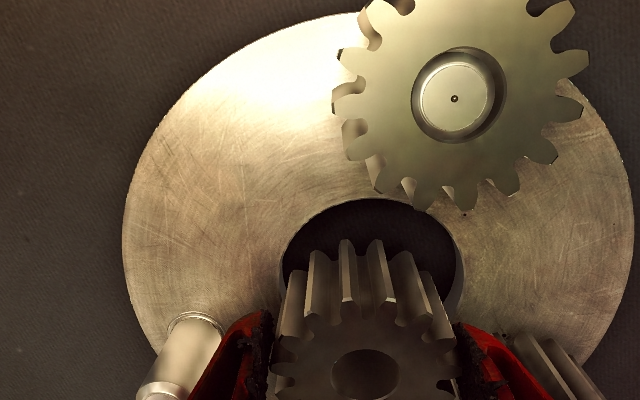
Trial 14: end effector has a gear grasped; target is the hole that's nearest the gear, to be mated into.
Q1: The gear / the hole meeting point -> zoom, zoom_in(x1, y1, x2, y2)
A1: zoom_in(190, 10, 580, 400)
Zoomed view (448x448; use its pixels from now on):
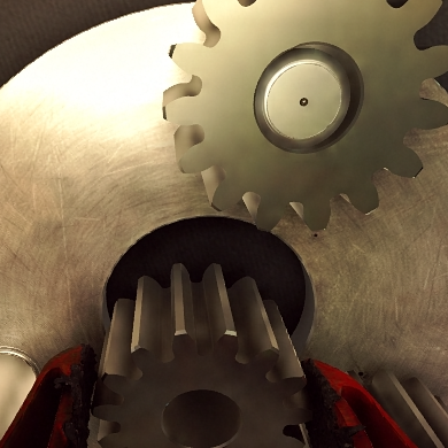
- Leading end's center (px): (194, 338)
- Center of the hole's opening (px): (207, 316)
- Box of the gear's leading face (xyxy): [106, 262, 283, 405]
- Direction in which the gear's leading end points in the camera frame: [0.03, -0.39, 0.92]
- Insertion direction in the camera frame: [0.03, -0.35, 0.93]
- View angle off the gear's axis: 38°
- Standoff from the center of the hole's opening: 1 mm
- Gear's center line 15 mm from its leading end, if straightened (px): (198, 381)
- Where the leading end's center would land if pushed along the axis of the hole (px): (193, 335)
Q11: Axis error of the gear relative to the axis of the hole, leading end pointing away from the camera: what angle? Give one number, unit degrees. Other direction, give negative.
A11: -2
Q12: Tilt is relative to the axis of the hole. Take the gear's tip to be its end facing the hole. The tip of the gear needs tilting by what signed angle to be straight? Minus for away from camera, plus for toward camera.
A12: -2°
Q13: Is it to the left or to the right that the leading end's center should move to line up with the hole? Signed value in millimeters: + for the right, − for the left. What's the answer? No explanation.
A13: 4
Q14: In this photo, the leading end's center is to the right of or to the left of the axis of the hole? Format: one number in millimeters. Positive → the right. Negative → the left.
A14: -4
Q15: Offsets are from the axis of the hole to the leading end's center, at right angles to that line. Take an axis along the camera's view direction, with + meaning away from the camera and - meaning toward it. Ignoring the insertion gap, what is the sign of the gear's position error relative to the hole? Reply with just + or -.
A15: +
